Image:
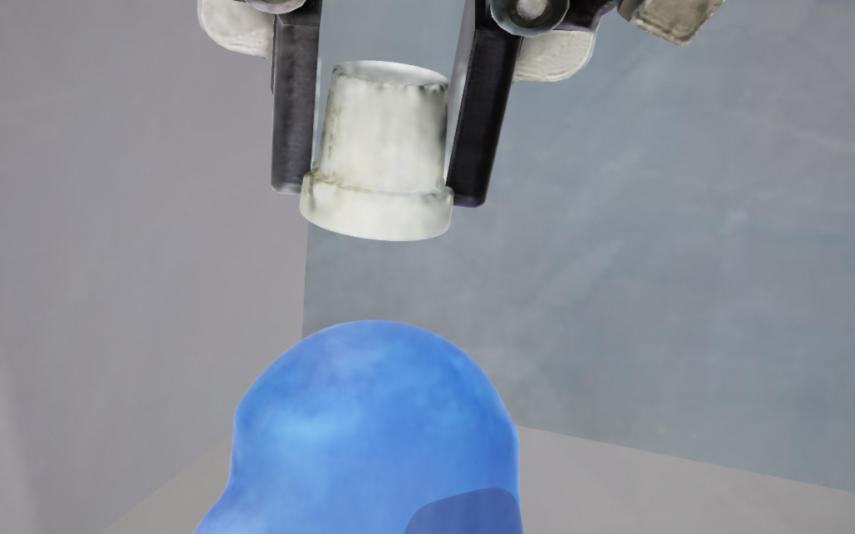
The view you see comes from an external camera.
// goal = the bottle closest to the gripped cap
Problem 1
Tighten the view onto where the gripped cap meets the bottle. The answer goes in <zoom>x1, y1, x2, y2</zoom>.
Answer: <zoom>170, 20, 580, 430</zoom>
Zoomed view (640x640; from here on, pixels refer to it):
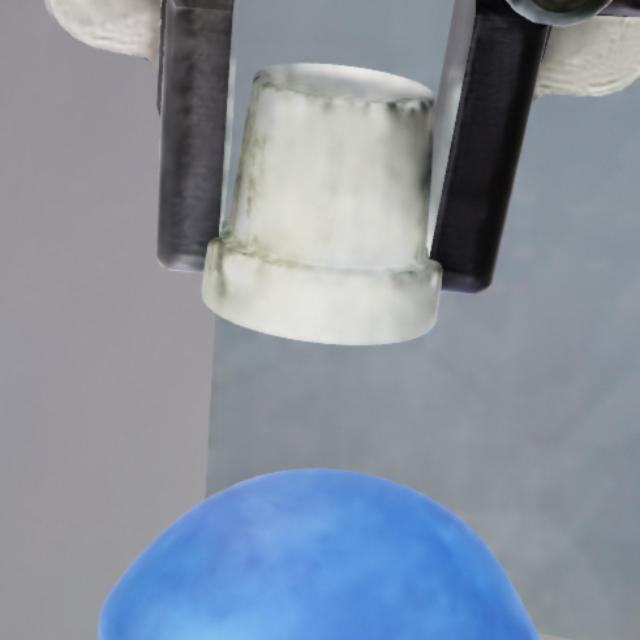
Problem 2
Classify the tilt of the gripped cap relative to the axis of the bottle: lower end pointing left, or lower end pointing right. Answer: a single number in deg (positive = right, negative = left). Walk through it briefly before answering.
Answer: Lower end at (318, 309)
20 mm back along its center line: (340, 127)
If it were straight, that would be at (329, 125)
The difference has a component of 10.4 px right
At about 9.51 px/mm, that's 10.4 / 9.51 = 1.1 mm
Its top leans asin(1.1 / 20) = 3° that way, so its lower end points left
Answer: -3
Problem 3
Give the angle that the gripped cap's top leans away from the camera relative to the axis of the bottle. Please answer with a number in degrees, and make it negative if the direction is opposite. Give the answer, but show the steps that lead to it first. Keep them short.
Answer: Lower end at (318, 309)
20 mm back along its center line: (340, 127)
If it were straight, that would be at (329, 125)
The difference has a component of 1.2 px toward the camera
At about 1.7 px/mm, that's 1.2 / 1.7 = 0.7 mm
Its top leans asin(0.7 / 20) = 2° that way, so its lower end points away from the camera
Answer: -2
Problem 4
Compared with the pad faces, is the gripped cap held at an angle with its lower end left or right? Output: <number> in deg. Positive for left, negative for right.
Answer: +1
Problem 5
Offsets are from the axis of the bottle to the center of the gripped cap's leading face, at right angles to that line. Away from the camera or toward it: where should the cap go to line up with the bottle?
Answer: Away from it
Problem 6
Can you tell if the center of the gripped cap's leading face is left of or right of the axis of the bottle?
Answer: left
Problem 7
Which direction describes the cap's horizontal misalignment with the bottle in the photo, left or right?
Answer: Left
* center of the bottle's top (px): (315, 480)
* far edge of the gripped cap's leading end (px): (321, 276)
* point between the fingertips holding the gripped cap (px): (324, 224)
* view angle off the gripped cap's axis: 73°
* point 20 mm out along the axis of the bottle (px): (326, 309)
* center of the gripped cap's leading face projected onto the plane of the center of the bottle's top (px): (307, 500)
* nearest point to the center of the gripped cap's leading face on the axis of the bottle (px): (327, 293)
